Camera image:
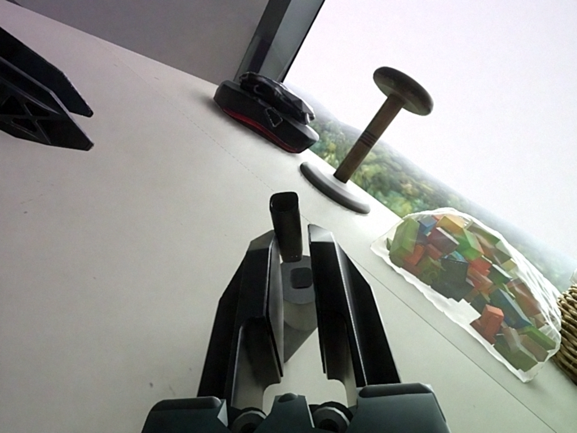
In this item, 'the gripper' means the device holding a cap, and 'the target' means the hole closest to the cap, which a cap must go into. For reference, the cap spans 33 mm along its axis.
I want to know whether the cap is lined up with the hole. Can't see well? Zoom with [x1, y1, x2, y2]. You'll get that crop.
[240, 170, 380, 310]
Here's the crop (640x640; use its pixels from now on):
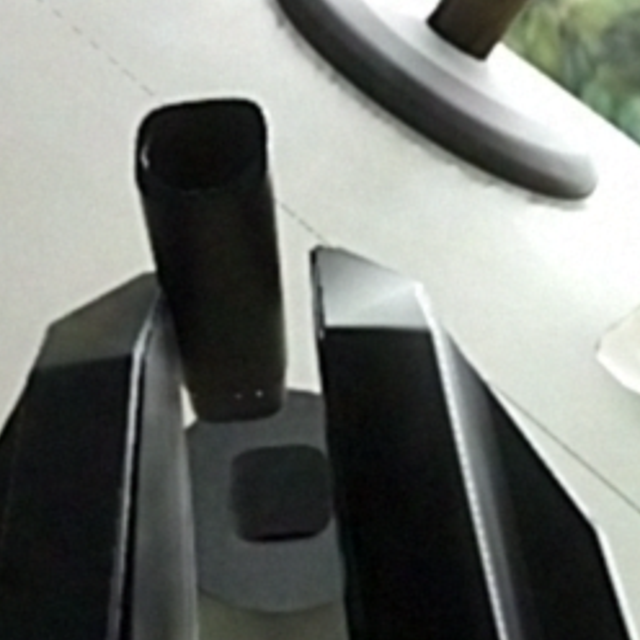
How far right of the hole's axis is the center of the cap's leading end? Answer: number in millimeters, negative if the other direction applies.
-2.9
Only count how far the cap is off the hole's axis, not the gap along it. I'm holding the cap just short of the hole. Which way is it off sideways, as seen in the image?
Left.
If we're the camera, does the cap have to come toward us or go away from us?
toward us
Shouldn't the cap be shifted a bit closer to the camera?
Yes
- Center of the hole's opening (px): [279, 492]
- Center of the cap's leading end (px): [238, 382]
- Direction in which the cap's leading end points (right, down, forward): [0.09, 0.65, 0.75]
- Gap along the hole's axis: 17.2 mm
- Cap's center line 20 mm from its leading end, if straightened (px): [221, 249]
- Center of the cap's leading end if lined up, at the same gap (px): [270, 401]
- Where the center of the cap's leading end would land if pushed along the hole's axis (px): [249, 473]
